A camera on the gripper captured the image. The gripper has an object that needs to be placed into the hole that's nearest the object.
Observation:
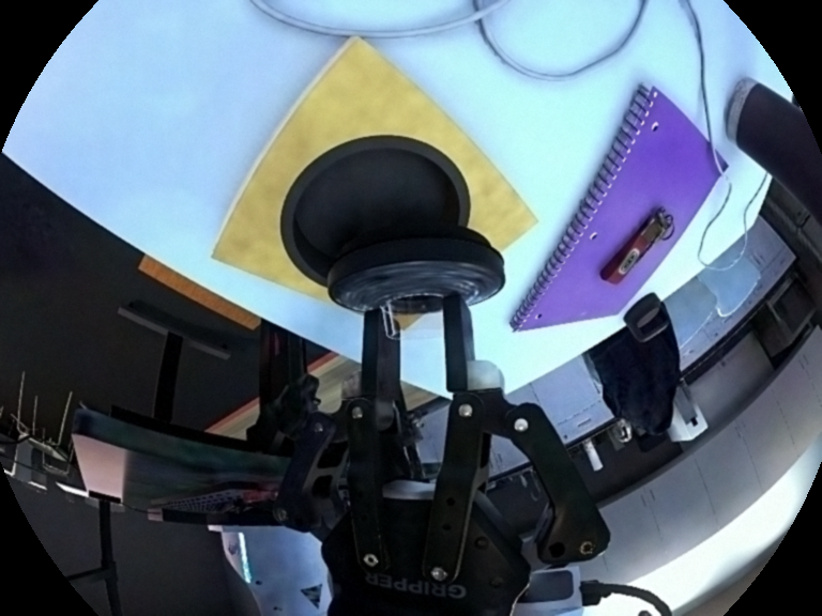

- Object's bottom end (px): (415, 261)
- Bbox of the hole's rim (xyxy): [292, 148, 459, 287]
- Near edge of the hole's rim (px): (350, 154)
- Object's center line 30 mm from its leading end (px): (419, 327)
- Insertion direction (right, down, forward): [-0.25, -0.76, 0.60]
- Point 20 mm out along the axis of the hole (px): (387, 256)
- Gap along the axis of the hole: 15.8 mm
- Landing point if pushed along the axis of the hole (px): (406, 240)
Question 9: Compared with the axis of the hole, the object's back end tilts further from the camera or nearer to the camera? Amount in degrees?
Further, 21°
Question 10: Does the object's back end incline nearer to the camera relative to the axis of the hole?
No
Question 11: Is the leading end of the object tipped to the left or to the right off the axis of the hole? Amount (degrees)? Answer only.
Right, 14°
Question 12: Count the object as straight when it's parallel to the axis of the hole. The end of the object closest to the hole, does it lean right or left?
It leans right.
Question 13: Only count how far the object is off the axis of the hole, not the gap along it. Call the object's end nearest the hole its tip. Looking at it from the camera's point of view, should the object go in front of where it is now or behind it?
front
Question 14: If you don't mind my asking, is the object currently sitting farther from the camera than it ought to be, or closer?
farther
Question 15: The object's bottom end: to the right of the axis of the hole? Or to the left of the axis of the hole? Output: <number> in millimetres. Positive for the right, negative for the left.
10.4
